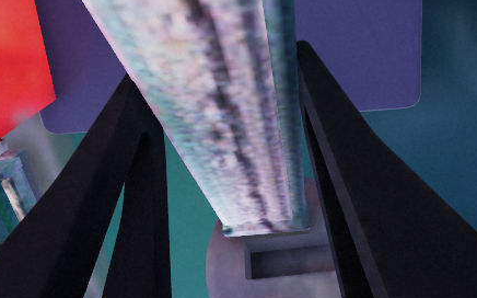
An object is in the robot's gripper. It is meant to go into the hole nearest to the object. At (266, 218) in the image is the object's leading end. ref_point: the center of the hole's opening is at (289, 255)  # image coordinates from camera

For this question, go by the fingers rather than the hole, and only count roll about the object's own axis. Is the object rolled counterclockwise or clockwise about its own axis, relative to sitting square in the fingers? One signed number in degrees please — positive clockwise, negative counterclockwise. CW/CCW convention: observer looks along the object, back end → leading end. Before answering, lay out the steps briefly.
Across its leading end, its midline runs from (225, 222) to (307, 214)
Square in the fingers, that would run from (225, 223) to (307, 213)
So it's rolled about 2° clockwise
Answer: 2
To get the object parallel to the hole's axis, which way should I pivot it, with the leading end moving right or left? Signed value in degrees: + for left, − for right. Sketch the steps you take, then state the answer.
Leading end at (266, 218)
50 mm back along its center line: (251, 172)
If it were straight, that would be at (247, 166)
The difference has a component of 2.1 px right
At about 2.73 px/mm, that's 2.1 / 2.73 = 0.8 mm
Its back end leans asin(0.8 / 50) = 1° that way, so its leading end points left
Answer: -1
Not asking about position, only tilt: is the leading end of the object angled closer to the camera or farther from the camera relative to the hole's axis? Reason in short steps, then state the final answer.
If it were straight, the object would be seen about 22° from end-on
It's seen about 19° from end-on
Its back end leans 22 - 19 = 3° closer to the camera, so its leading end points farther from the camera
Answer: farther
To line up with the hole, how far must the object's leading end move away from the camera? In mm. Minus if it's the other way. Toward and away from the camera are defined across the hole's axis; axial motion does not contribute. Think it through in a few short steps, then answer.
Leading end at (266, 218), hole at (289, 255)
Gap along the axis ≈ 7.4 mm
Pushed straight in, it lands at (268, 224)
Its miss has a component of 36.2 px farther from the camera
Scale that way ≈ 2.19 px/mm
Offset = 36.2 / 2.19 = 16.5 mm
Answer: -16.5
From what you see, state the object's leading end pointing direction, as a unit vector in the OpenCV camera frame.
[0.15, 0.63, 0.76]
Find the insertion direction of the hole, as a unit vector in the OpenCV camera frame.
[0.18, 0.67, 0.72]
